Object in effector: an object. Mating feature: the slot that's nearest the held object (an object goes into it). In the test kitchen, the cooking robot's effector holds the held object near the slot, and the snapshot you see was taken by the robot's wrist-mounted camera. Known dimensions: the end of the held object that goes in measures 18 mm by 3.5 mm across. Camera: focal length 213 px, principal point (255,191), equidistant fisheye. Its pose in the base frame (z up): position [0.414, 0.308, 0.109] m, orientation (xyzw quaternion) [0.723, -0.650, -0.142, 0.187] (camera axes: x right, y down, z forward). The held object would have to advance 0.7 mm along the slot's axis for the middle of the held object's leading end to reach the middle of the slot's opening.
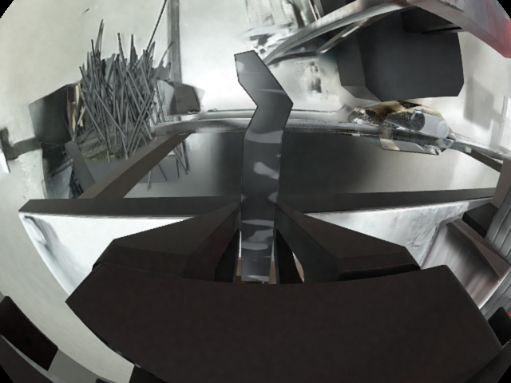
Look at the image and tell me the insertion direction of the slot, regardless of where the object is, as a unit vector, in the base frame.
[-1.00, 0.00, 0.00]
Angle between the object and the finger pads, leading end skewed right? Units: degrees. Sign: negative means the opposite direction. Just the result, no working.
0
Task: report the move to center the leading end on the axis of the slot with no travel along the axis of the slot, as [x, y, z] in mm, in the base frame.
[0.0, 4.2, -0.4]
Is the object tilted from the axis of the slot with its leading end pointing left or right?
right
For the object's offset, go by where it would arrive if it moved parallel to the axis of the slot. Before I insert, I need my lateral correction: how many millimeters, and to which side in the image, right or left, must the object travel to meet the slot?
4.2 mm, left
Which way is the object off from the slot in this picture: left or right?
right
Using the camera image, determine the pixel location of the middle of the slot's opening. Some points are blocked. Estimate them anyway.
(248,279)
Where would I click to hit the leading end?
(254,279)
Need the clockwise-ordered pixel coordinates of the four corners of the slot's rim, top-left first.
(233,275), (263,277), (264,283), (232,282)
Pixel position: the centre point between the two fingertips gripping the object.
(257,213)
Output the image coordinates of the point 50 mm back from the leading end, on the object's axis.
(258,216)
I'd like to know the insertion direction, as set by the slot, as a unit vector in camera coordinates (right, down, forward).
[-0.11, 0.89, 0.45]
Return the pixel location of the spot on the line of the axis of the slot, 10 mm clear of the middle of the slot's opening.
(249,269)
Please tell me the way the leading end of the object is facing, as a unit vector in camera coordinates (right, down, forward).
[-0.03, 0.89, 0.45]
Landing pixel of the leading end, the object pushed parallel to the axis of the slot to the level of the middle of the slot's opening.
(254,280)
